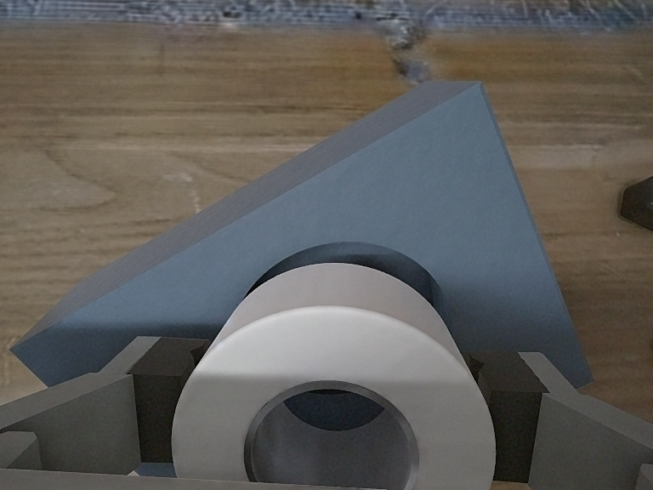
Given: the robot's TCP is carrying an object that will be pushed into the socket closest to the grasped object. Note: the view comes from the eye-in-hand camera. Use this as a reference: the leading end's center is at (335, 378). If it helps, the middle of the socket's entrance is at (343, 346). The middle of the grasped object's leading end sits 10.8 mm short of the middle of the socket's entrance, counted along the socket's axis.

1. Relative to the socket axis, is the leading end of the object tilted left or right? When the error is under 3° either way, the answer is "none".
Right
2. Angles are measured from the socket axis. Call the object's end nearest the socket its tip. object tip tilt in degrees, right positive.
6
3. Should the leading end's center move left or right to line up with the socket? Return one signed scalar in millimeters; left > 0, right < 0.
-3
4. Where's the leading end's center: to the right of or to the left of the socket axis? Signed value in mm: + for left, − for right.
3
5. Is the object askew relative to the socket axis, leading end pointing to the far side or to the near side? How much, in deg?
Far side, 9°
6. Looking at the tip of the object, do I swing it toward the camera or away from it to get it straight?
Toward
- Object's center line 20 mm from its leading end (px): (331, 440)
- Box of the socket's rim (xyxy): [231, 241, 452, 432]
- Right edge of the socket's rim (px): (452, 324)
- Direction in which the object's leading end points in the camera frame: [0.05, -0.23, 0.97]
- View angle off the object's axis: 31°
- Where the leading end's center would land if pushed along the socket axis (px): (330, 349)
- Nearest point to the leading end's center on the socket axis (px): (349, 374)
